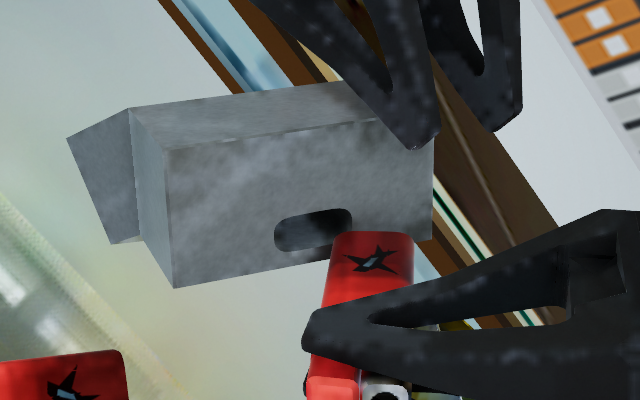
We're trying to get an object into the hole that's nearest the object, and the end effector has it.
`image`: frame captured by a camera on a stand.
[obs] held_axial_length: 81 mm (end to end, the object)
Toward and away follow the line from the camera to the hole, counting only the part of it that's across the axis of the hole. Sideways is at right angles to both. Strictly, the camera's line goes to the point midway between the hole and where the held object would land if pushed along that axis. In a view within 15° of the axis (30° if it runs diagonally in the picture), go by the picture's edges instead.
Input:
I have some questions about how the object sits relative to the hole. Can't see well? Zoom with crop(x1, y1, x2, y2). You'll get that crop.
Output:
crop(140, 60, 480, 400)
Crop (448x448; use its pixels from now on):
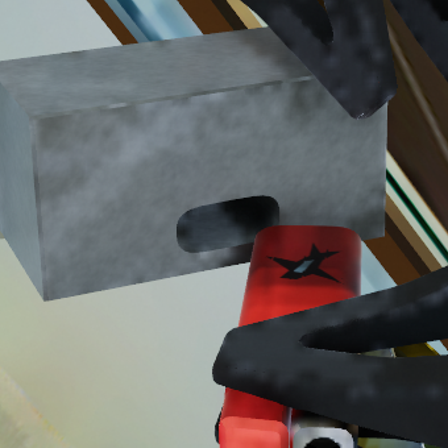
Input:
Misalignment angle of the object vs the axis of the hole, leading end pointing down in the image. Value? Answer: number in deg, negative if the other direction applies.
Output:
-20.6
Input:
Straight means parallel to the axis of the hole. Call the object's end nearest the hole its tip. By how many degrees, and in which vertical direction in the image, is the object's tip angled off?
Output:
20.6° up
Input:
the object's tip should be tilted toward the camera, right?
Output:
yes
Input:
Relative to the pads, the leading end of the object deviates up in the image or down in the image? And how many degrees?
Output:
down, 0.8°
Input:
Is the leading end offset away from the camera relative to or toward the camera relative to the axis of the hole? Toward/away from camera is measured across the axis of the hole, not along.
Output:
away
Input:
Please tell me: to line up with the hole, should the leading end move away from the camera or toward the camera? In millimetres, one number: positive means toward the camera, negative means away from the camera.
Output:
15
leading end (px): [308, 243]
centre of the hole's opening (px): [228, 224]
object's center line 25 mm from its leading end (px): [302, 295]
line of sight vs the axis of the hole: 31.3°
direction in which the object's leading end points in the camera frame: [0.09, -0.38, 0.92]
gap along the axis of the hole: 5 mm
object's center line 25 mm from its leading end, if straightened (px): [360, 289]
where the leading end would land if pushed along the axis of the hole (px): [298, 235]
